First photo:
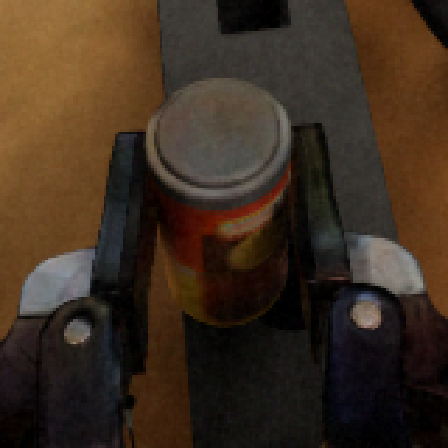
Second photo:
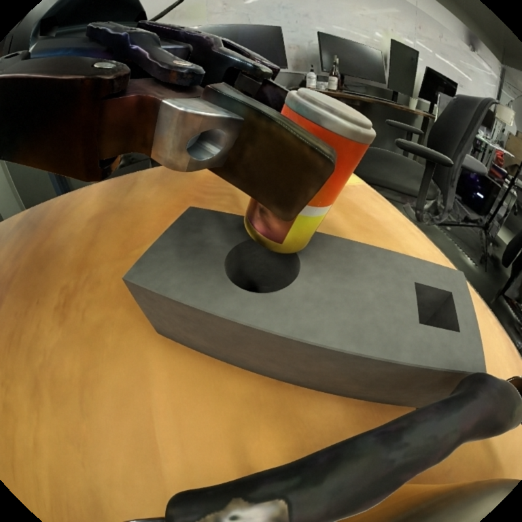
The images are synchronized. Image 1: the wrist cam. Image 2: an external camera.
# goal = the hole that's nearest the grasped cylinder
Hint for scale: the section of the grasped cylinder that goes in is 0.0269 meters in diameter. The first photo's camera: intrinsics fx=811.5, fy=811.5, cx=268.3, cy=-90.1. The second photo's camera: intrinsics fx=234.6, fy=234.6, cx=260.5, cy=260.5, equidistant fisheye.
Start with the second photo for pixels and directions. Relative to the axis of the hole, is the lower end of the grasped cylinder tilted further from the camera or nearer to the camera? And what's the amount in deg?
6° further
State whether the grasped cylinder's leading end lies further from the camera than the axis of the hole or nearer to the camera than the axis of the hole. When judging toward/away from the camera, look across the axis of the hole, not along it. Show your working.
Lower end at (276, 227), hole at (262, 262)
Gap along the axis ≈ 5.5 mm
Pushed straight in, it lands at (276, 238)
Its miss has a component of 24.5 px further from the camera
Scale that way ≈ 1.76 px/mm
Offset = 24.5 / 1.76 = 13.9 mm
Answer: Further
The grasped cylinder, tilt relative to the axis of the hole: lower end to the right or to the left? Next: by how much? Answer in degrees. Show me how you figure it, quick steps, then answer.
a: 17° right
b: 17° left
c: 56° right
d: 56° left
Lower end at (276, 227)
50 mm back along its center line: (335, 106)
If it were straight, that would be at (283, 91)
The difference has a component of 50.6 px to the right
At about 3.54 px/mm, that's 50.6 / 3.54 = 14.3 mm
Its rear end leans asin(14.3 / 50) = 17° that way, so its lower end points to the left
Answer: b
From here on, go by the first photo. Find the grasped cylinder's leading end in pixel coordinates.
(227, 266)
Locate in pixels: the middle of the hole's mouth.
(292, 264)
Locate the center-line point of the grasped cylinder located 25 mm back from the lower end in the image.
(223, 205)
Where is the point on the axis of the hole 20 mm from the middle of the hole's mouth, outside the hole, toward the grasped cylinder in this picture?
(296, 247)
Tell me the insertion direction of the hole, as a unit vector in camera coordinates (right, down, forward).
[-0.02, 0.55, 0.84]
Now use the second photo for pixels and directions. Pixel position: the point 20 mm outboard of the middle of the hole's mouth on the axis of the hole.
(263, 215)
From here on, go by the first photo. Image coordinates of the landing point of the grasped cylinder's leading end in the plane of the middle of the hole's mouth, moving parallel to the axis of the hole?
(228, 270)
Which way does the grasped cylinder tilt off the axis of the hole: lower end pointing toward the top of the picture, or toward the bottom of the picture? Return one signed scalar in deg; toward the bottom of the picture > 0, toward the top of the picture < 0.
18
